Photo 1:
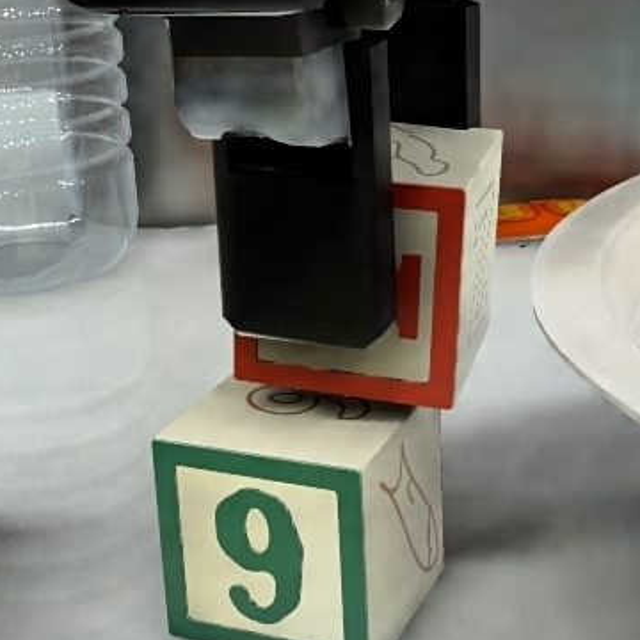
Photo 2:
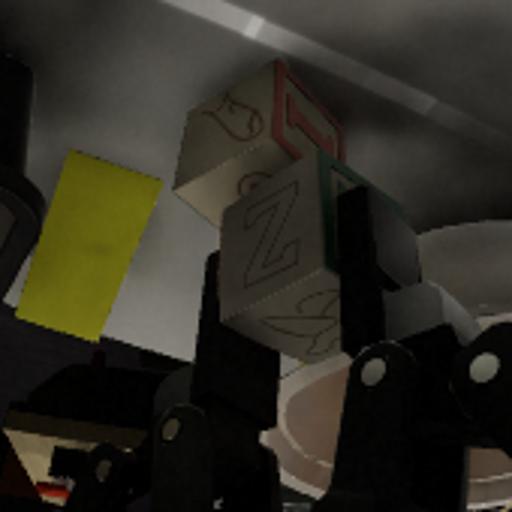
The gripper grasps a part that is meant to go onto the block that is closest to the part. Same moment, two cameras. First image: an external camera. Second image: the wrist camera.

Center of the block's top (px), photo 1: (300, 407)
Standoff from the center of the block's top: 4 mm
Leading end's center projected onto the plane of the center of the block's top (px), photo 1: (368, 380)
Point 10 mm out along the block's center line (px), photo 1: (296, 338)

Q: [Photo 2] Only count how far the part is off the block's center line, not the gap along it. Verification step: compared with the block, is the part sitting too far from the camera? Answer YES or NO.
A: NO

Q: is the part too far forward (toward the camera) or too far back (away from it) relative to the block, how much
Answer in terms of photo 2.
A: too far forward, 3 mm
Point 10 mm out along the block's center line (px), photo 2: (257, 234)

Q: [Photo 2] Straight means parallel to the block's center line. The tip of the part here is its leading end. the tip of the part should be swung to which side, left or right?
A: right

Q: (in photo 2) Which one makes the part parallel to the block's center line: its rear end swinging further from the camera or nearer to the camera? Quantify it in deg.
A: Nearer, 4.1 deg

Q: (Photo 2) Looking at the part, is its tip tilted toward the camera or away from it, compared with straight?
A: toward
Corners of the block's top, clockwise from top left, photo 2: (170, 191), (272, 135), (349, 211), (249, 256)
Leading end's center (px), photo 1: (367, 351)
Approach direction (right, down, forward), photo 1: [0.07, 0.95, 0.29]
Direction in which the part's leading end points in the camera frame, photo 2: [0.06, -0.77, 0.64]
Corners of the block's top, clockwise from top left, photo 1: (147, 438), (250, 356), (442, 379), (361, 471)

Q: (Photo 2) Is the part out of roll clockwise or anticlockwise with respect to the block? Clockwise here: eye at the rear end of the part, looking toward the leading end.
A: Anticlockwise

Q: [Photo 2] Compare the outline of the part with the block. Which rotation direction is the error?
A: Counterclockwise
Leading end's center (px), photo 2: (313, 208)
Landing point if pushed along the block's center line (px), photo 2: (313, 194)
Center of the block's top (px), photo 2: (260, 201)

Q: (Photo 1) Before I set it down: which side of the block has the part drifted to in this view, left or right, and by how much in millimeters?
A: Right, 10 millimeters

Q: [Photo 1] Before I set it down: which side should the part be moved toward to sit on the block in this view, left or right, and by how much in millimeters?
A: Left, 10 millimeters
